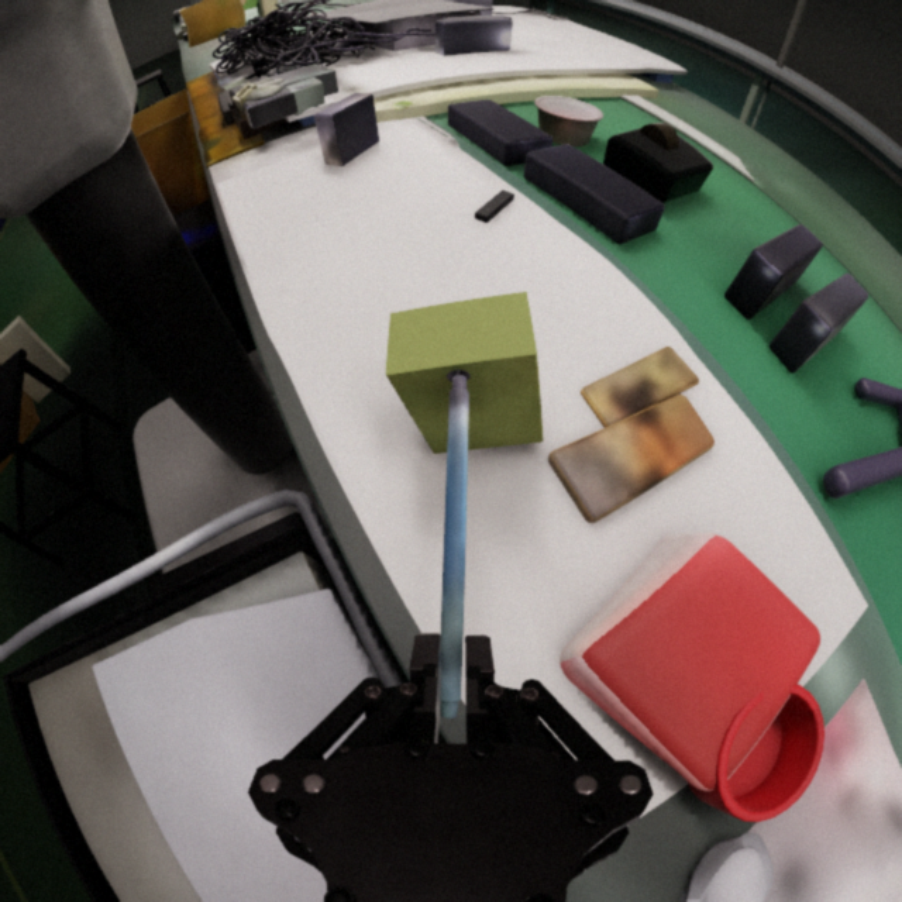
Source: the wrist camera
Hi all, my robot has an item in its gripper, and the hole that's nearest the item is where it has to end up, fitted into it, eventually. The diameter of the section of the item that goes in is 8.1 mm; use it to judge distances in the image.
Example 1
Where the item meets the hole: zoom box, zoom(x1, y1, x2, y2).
zoom(410, 310, 560, 460)
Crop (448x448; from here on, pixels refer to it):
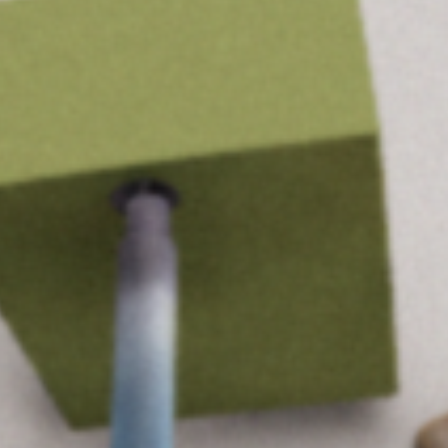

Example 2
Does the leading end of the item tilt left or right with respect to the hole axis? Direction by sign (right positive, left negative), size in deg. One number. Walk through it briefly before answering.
Leading end at (148, 204)
30 mm back along its center line: (142, 408)
If it were straight, that would be at (155, 399)
The difference has a component of 13.0 px left
At about 7.78 px/mm, that's 13.0 / 7.78 = 1.7 mm
Its back end leans asin(1.7 / 30) = 3° that way, so its leading end points right
Final answer: +3

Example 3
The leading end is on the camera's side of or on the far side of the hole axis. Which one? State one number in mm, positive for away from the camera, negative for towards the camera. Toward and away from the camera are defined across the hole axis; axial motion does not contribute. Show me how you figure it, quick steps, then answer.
Leading end at (148, 204), hole at (144, 199)
Gap along the axis ≈ 2.9 mm
Pushed straight in, it lands at (147, 188)
Its miss has a component of 11.1 px towards the camera
Scale that way ≈ 4.06 px/mm
Offset = 11.1 / 4.06 = 2.7 mm
Final answer: -2.7

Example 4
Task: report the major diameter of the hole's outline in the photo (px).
62

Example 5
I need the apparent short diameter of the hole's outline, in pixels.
35

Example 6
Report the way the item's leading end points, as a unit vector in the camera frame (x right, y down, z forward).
[0.03, -0.94, 0.33]

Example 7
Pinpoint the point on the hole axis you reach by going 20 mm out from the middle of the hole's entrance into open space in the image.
(149, 322)

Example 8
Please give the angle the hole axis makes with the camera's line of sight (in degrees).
55
